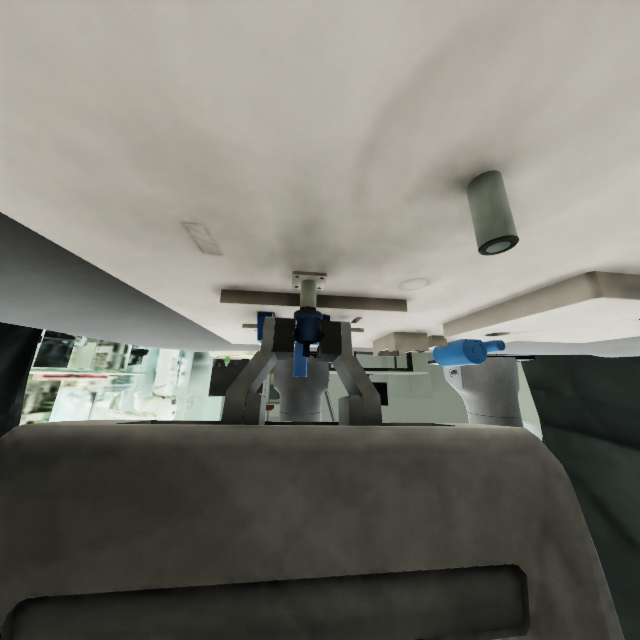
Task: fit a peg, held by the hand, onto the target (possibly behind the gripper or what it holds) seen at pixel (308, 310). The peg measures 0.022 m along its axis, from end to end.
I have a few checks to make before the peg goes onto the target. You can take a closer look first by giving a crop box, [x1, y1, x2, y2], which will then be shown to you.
[270, 270, 370, 370]
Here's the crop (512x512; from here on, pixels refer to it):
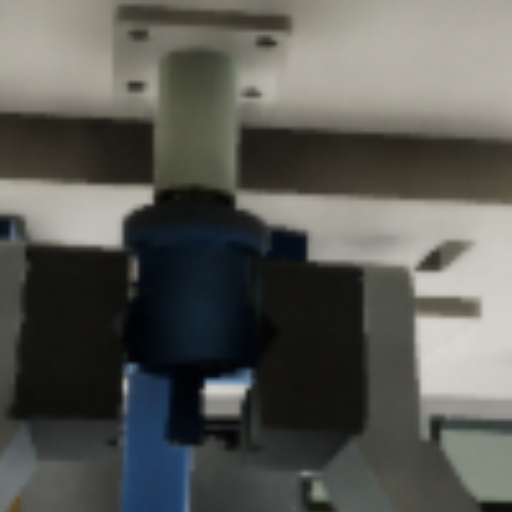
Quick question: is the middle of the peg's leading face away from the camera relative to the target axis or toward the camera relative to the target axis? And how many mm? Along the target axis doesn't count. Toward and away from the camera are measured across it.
0.6 mm away
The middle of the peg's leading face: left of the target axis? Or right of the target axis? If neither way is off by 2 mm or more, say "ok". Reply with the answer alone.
ok
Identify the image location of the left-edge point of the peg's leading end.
(122, 217)
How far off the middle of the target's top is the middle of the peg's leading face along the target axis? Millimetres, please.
1.5 mm
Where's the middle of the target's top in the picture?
(194, 205)
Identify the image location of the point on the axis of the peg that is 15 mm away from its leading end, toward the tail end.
(188, 371)
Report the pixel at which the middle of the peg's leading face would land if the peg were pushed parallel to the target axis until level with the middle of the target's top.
(196, 206)
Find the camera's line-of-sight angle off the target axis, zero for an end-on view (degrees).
72
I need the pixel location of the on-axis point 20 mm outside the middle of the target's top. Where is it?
(189, 406)
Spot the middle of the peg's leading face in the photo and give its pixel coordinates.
(196, 221)
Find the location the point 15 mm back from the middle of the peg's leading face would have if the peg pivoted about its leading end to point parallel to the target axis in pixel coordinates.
(192, 371)
